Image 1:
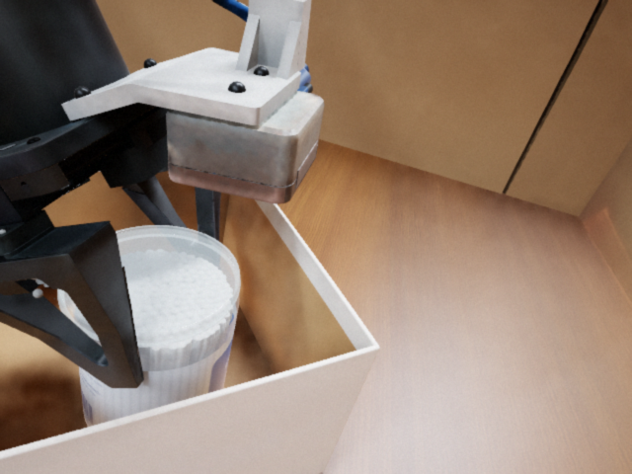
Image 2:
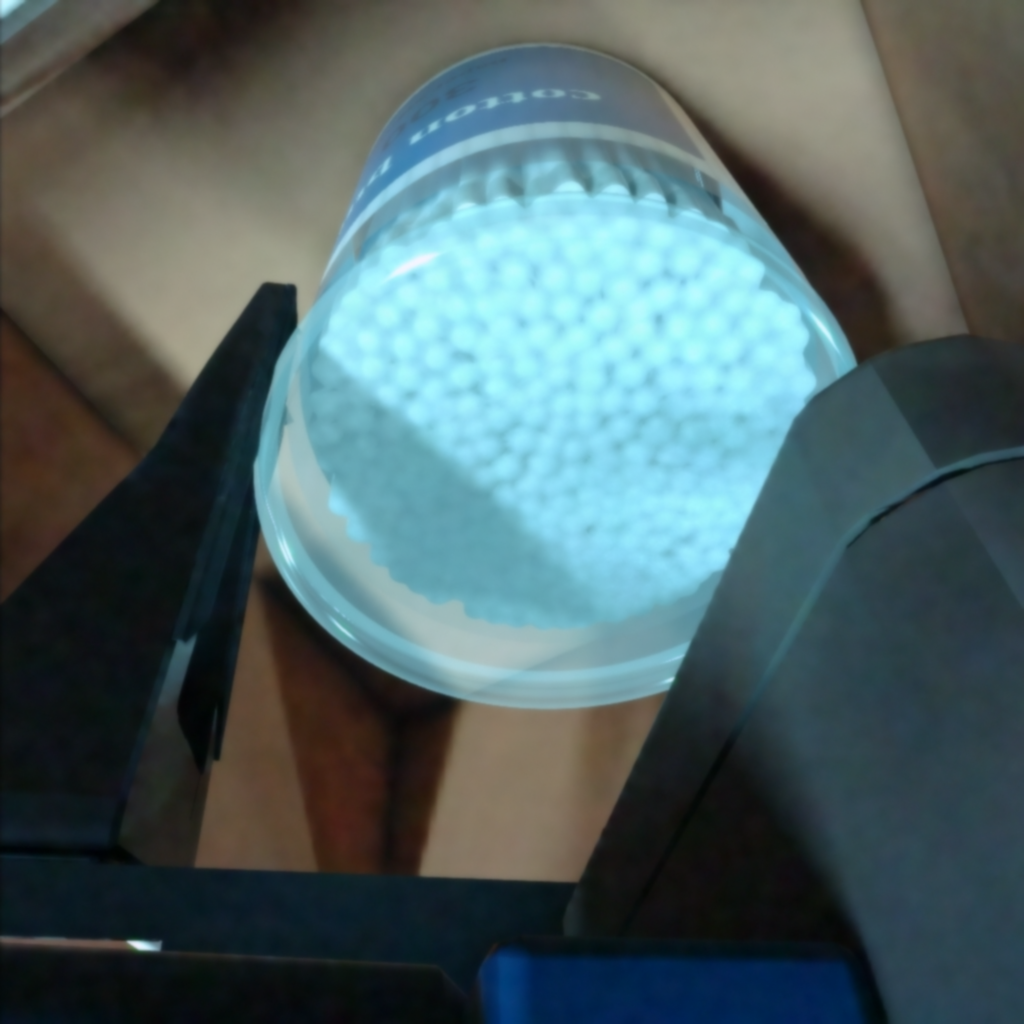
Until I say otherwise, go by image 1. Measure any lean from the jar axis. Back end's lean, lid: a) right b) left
b

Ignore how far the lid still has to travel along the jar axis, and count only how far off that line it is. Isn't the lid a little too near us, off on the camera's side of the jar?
No

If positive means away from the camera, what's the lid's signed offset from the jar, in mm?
+1.4 mm

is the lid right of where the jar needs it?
no
